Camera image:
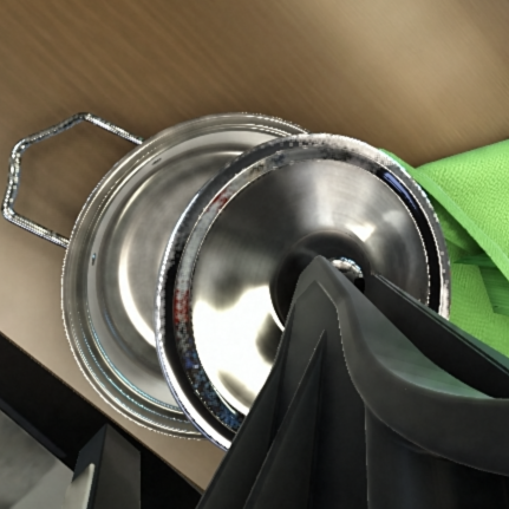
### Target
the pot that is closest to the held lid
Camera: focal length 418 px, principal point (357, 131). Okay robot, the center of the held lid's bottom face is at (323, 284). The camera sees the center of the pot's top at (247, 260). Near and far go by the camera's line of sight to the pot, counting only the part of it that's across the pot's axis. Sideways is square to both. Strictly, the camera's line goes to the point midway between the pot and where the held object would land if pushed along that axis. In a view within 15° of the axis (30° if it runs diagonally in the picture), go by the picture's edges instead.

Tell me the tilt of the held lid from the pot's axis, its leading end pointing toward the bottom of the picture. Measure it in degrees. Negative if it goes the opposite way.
0
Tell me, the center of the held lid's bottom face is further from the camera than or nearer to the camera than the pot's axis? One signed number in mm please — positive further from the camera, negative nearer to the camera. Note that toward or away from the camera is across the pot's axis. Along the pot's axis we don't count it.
23.7
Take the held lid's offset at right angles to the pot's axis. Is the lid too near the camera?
No
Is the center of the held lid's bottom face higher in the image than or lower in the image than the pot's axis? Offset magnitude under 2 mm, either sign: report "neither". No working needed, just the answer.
neither
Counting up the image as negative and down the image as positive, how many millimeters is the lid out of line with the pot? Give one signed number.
+1.1 mm
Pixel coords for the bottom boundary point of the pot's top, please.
(190, 440)
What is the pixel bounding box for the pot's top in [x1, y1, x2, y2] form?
[61, 112, 381, 440]
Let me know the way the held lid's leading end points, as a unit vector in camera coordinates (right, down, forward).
[-0.44, 0.21, 0.87]
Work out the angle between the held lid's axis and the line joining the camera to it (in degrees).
23°
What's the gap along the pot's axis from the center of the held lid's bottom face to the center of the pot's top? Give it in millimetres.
Unclear when looking along the axis: roughly 8 to 23 mm. A side view would help.
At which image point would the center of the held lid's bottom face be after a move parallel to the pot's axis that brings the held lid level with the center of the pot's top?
(312, 281)
